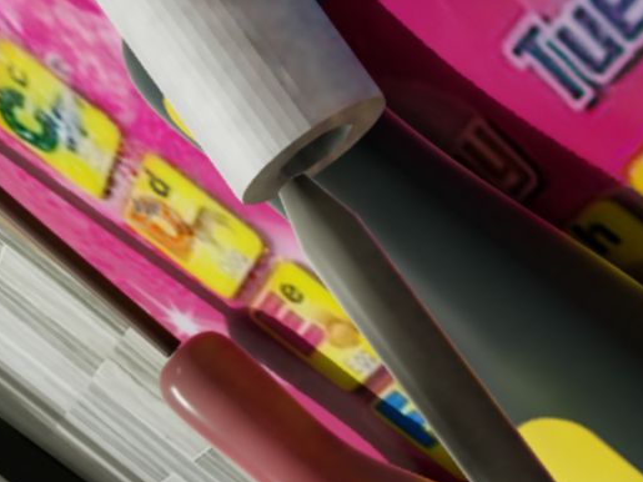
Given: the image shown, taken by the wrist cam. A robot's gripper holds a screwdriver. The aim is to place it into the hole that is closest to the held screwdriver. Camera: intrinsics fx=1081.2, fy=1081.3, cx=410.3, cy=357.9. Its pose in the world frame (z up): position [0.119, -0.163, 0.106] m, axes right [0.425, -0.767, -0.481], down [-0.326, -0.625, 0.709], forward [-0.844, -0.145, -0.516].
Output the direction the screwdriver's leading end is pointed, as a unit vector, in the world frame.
[-0.05, 0.95, -0.32]
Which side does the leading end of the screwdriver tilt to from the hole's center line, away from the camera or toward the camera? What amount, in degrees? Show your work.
If it were straight, the screwdriver would be seen about 78° from end-on
It's seen about 75° from end-on
Its back end leans 78 - 75 = 3° toward the camera, so its leading end points away from the camera
=> Away, 3°
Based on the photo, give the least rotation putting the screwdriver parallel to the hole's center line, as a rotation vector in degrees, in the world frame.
[1, -1, -3]
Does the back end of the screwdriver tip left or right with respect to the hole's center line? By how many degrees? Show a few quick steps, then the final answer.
Leading end at (292, 183)
30 mm back along its center line: (481, 439)
If it were straight, that would be at (477, 442)
The difference has a component of 4.9 px right
At about 10.72 px/mm, that's 4.9 / 10.72 = 0.5 mm
Its back end leans asin(0.5 / 30) = 1° that way, so its leading end points left
=> Right, 1°
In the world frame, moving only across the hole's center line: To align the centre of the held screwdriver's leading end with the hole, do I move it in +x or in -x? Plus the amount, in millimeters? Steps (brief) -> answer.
Move right ≈ 3.4 mm, along [0.55, -0.26, -0.79]
Move away from the camera ≈ -0.5 mm, along [-0.83, -0.17, -0.53]
x: 3.4 × 0.55 + -0.5 × -0.83 = 2.3 mm
=> +x, 2.3 mm
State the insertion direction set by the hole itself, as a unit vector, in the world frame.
[0.00, 0.95, -0.31]
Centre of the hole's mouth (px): (314, 152)
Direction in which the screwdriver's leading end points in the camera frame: [-0.59, -0.80, 0.07]
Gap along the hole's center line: 1.0 mm
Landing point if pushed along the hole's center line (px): (285, 174)
